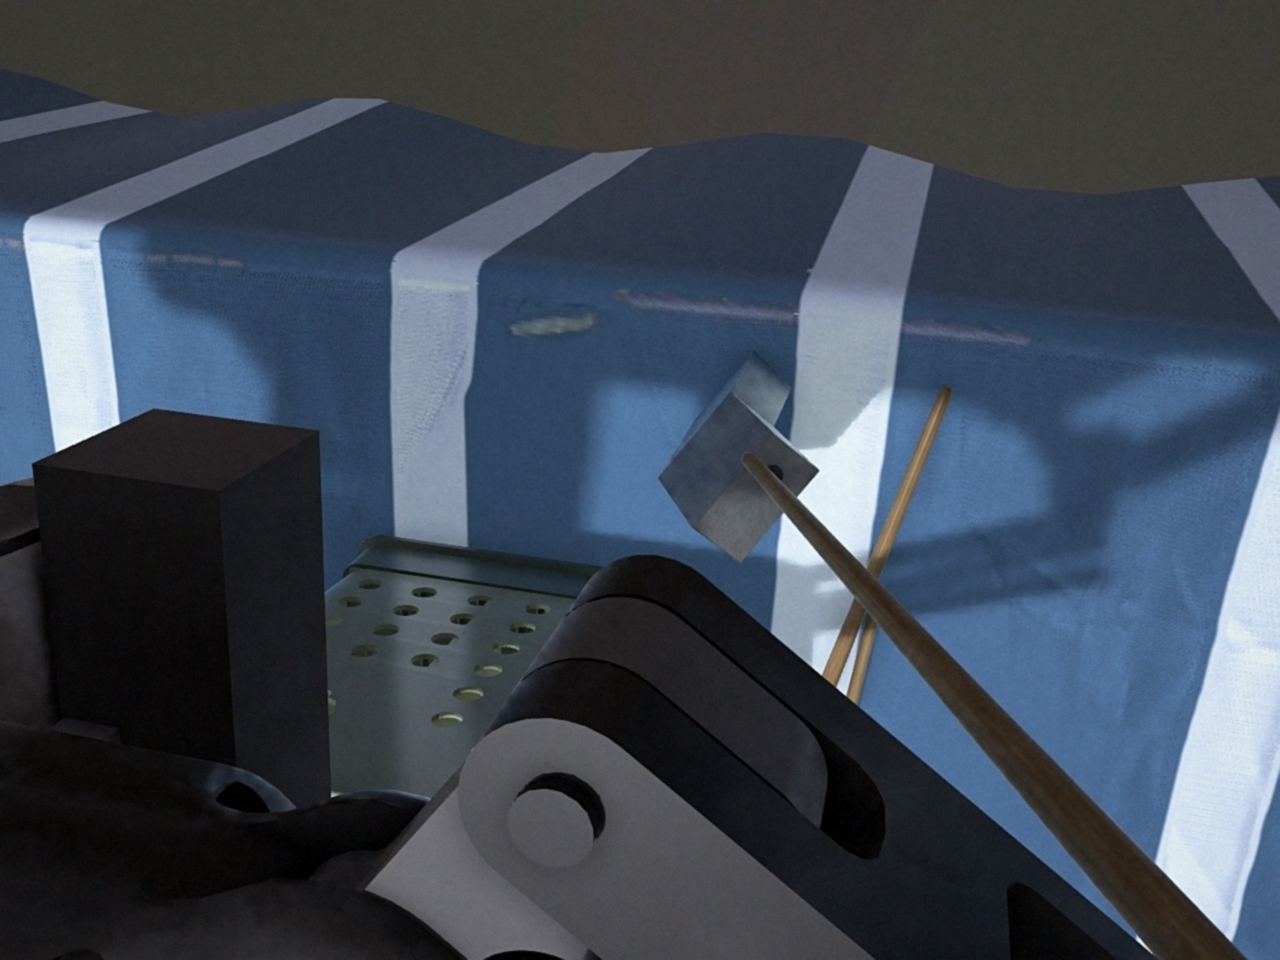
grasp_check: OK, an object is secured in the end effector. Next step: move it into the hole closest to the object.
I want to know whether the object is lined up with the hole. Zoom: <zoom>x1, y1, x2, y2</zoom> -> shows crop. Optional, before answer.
<zoom>680, 390, 800, 510</zoom>
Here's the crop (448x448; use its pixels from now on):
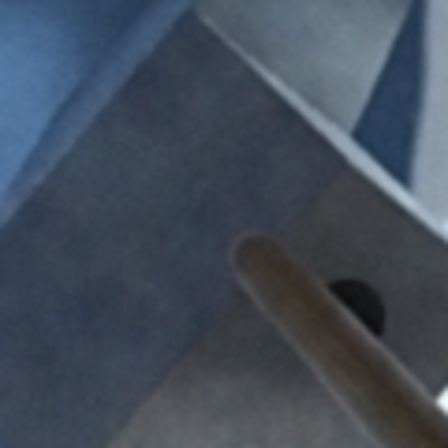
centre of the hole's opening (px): [344, 320]
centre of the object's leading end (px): [248, 249]
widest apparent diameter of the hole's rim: 88 px
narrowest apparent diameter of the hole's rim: 78 px
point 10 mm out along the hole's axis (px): [392, 371]
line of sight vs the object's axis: 26°
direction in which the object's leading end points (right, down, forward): [-0.22, -0.34, 0.91]
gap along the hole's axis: 1.5 mm
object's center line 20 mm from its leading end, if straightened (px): [344, 352]
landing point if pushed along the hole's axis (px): [242, 242]

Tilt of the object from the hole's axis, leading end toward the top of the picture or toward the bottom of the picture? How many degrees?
0°

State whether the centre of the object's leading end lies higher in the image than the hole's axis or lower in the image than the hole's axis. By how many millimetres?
6.2 mm higher

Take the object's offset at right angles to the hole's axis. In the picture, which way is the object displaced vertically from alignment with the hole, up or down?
Up
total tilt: 0°
